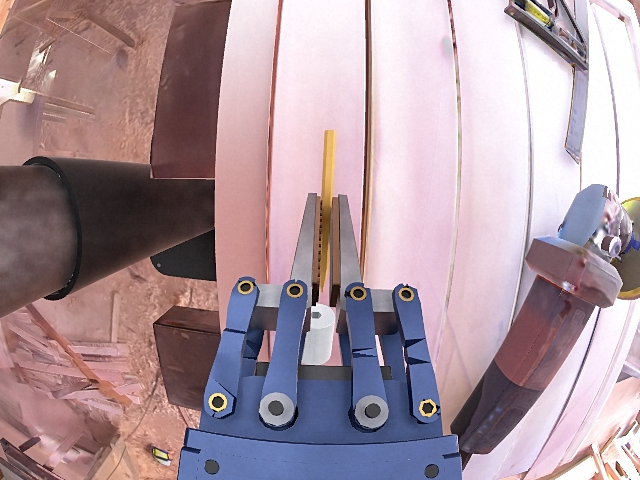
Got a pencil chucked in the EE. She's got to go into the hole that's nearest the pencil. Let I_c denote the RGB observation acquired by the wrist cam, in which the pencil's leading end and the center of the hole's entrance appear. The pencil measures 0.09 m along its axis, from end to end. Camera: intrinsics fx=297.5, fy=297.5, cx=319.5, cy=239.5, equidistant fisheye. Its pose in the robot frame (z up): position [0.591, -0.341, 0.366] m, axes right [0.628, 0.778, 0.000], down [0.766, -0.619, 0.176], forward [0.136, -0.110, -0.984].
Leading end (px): (322, 292)
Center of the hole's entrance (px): (315, 315)
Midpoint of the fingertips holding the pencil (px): (326, 212)
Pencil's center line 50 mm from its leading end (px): (326, 204)
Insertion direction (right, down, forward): [-0.06, 0.90, 0.43]
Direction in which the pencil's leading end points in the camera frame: [-0.05, 0.99, 0.16]
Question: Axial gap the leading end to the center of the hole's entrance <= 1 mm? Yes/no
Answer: No
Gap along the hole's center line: 17.3 mm
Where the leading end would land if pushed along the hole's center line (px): (320, 315)
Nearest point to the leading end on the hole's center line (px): (317, 291)
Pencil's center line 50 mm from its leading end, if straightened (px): (327, 209)
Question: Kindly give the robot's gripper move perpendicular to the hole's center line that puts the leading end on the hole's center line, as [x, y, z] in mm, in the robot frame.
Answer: [-1.9, -2.0, -0.2]
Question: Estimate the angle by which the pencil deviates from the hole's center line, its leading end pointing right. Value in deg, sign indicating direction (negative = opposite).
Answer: +1
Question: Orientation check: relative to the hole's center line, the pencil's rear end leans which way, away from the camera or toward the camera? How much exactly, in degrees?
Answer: Away, 16°
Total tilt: 16°
